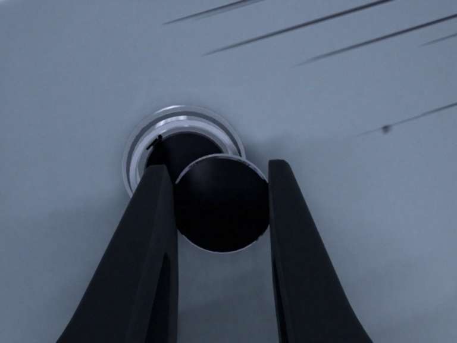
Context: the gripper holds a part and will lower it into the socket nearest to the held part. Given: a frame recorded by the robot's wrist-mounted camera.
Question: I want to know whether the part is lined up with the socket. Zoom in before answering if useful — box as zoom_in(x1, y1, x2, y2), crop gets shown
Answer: zoom_in(80, 50, 320, 290)
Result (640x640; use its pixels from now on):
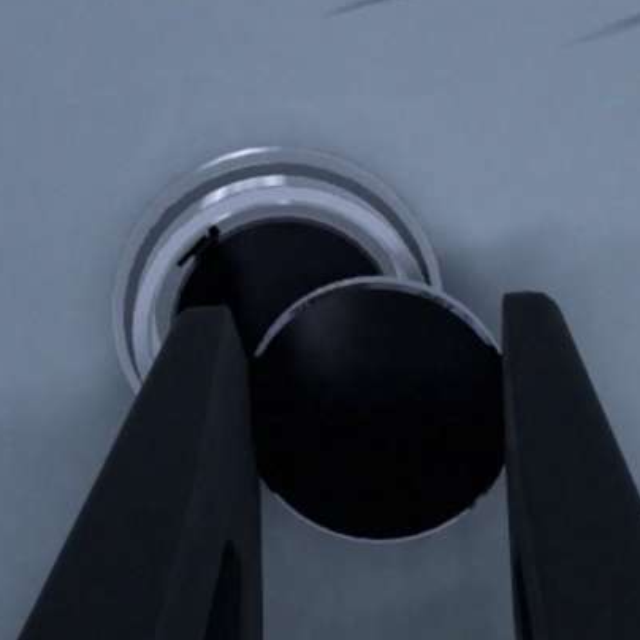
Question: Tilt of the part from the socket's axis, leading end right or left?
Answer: right
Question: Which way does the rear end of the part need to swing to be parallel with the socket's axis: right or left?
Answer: right
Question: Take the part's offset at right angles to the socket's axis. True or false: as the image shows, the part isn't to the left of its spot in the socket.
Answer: True
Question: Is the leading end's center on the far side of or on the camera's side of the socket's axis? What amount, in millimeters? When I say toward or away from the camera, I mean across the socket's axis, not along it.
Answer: far side, 3 mm
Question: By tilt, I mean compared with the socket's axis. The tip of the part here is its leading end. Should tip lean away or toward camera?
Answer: toward
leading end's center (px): [379, 403]
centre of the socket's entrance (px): [285, 334]
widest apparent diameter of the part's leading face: 266 px
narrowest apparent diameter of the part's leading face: 252 px
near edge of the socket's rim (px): [245, 209]
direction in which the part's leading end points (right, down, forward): [0.03, -0.26, 0.97]
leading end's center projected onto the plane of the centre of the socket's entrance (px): [355, 342]
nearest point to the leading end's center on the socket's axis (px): [298, 394]
